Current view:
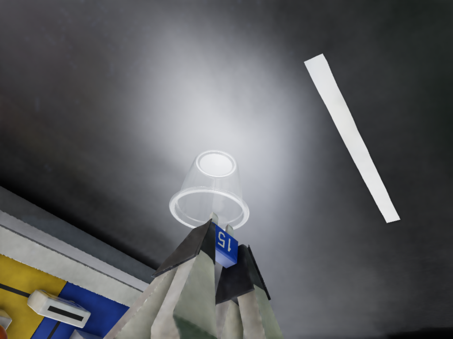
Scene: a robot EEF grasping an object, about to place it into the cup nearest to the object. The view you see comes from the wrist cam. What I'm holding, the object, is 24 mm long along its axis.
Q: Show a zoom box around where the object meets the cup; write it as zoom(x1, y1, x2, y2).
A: zoom(150, 130, 320, 300)
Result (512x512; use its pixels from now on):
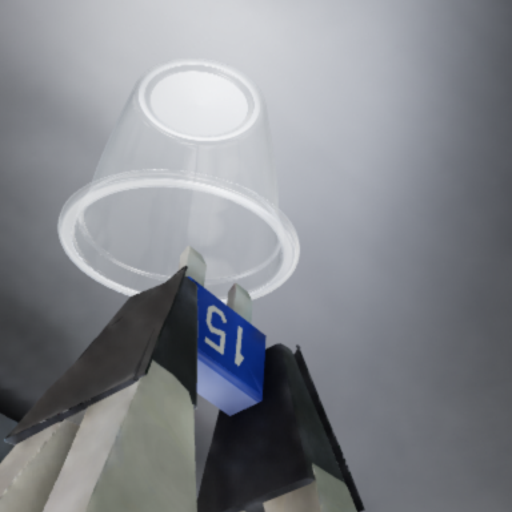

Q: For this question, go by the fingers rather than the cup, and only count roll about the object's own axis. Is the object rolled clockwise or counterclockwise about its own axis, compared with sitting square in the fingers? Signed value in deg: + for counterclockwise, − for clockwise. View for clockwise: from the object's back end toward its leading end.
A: 1

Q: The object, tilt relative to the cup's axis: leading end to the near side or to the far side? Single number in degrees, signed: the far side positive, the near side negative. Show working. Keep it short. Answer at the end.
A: If it were straight, the object would be seen about 59° from end-on
It's seen about 48° from end-on
Its back end leans 59 - 48 = 11° to the near side, so its leading end points to the far side
Final answer: 11

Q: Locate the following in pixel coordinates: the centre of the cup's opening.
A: [177, 249]

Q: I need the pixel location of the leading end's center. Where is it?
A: [218, 269]

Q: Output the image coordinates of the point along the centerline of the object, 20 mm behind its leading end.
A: [207, 361]

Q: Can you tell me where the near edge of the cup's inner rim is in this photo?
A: [183, 189]

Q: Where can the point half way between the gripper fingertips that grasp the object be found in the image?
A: [209, 325]

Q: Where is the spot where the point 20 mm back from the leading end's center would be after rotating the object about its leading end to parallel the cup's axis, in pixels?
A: [206, 375]

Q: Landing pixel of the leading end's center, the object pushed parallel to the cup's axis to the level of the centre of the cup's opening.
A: [220, 253]

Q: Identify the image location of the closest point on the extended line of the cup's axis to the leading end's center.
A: [175, 264]
